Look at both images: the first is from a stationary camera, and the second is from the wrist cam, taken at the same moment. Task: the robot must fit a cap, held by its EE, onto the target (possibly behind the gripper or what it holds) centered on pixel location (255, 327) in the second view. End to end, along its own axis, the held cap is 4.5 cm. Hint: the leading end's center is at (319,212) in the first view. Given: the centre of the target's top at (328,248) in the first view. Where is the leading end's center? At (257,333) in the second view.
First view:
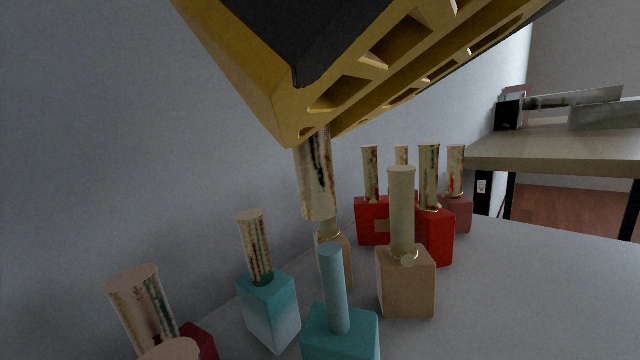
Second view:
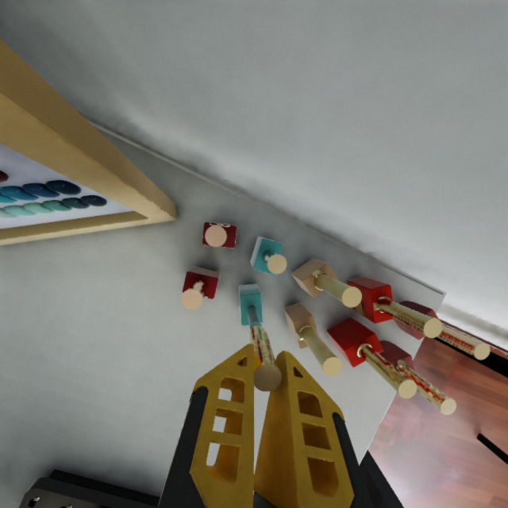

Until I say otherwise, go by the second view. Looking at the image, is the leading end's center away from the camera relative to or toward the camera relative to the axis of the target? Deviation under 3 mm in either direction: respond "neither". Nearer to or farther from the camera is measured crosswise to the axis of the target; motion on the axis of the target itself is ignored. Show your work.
The second view: leading end at (257,333), target at (255,327)
The first view: leading end at (319,212), target at (328,248)
Let g be the gap along the axis, d the offset away from the second view's camera, and s the offset to the right in the second view
s ≈ 0.1 mm
In the second view it looks 4.6 mm out along the axis: 0.43 g + 0.9 d = 4.6
In the first view it looks 12.3 mm out along the axis: 0.83 g - 0.09 d + 0.55 s = 12.3
Solving: g = 14.6 mm, d = -1.8 mm
So: neither

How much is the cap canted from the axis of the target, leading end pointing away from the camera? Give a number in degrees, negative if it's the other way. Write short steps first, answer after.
Leading end at (257,333)
30 mm back along its center line: (263,359)
If it were straight, that would be at (263,358)
The difference has a component of 0.8 px away from the camera
At about 1.66 px/mm, that's 0.8 / 1.66 = 0.5 mm
Its tail end leans asin(0.5 / 30) = 1° that way, so its leading end points toward the camera
So: -1
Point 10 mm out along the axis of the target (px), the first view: (325,224)
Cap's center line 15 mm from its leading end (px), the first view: (314,172)
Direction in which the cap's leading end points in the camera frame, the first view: [0.11, 0.95, 0.28]
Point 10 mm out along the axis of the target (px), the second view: (257,333)
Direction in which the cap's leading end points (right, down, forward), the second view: [-0.09, -0.12, 0.99]
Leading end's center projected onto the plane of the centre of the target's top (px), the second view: (255,325)
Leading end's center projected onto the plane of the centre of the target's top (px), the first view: (324,248)
